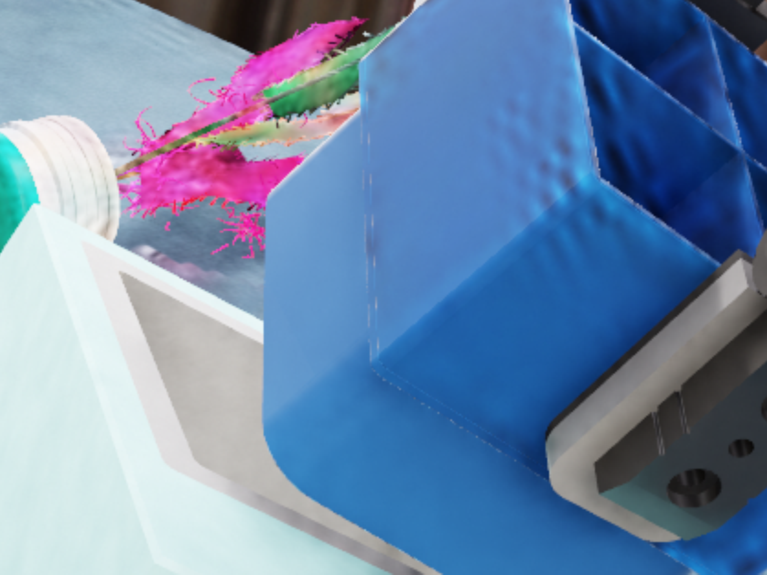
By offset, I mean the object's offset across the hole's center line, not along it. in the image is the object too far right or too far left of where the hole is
too far right

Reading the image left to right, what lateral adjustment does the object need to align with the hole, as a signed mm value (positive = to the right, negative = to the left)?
-6.9 mm

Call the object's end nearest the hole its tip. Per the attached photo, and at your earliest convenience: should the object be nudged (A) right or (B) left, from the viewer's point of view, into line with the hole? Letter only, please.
B

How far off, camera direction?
13.4 mm too close to the camera.

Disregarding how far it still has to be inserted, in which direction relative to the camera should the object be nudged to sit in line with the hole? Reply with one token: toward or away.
away

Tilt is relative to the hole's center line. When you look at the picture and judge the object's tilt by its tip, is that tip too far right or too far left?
The tip is too far left.

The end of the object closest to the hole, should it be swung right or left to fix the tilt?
It should be swung right.

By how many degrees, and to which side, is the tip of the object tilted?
14° to the left

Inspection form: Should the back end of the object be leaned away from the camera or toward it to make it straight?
The back end should be leaned 18° away from the camera.
